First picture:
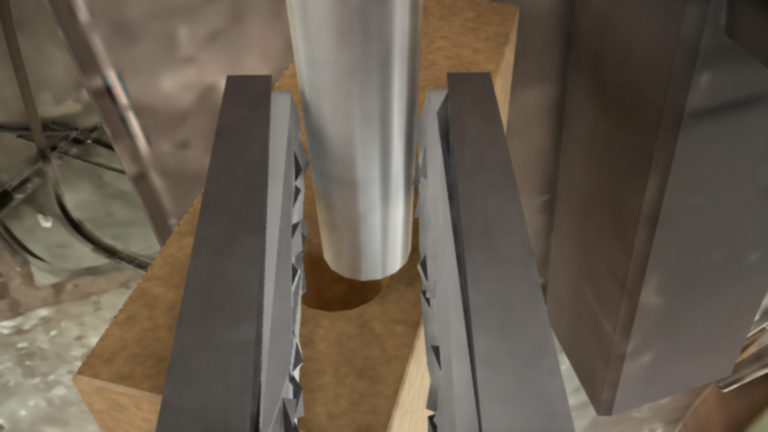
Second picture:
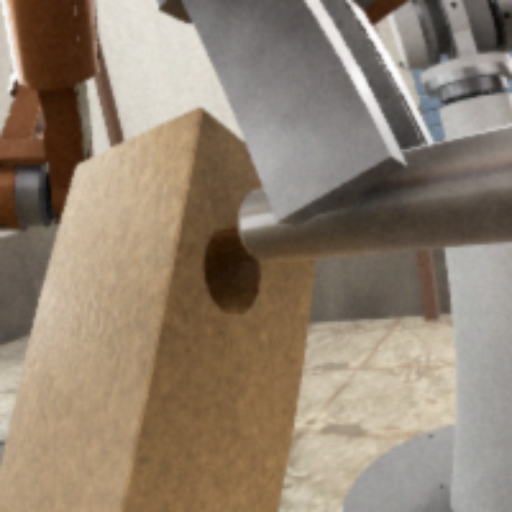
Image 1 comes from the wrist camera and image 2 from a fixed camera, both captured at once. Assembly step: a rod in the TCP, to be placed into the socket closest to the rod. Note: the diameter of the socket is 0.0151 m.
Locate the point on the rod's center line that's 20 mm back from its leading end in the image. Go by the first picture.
[361, 129]
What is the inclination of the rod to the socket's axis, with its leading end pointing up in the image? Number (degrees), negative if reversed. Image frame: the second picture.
0
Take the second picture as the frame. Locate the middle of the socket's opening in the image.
[234, 270]
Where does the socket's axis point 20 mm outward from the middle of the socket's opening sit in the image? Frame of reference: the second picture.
[339, 257]
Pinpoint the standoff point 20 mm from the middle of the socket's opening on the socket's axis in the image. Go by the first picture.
[325, 159]
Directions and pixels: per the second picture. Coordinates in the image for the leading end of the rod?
[255, 228]
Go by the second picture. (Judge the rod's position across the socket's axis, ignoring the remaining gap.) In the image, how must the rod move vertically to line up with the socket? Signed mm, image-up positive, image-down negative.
-6.1 mm
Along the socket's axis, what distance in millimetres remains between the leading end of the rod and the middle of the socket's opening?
8.3 mm
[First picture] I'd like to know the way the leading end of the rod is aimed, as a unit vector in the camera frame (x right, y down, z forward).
[0.02, 0.73, 0.69]
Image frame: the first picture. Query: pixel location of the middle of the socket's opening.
[337, 269]
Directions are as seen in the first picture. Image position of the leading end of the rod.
[367, 255]
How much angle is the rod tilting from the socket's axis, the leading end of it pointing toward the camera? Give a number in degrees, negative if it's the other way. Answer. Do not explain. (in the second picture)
-1
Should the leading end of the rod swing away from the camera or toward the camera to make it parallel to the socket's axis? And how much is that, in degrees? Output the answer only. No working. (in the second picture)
1° toward
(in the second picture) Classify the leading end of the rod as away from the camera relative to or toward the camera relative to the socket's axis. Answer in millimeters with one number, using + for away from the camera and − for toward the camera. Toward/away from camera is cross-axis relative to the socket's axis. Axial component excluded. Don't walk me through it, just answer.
-3.6
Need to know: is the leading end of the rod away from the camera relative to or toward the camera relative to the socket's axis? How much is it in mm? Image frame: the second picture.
3.6 mm toward
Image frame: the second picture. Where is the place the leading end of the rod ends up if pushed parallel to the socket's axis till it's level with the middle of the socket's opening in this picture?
[214, 236]
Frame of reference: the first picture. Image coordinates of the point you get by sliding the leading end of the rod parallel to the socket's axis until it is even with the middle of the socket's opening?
[369, 297]
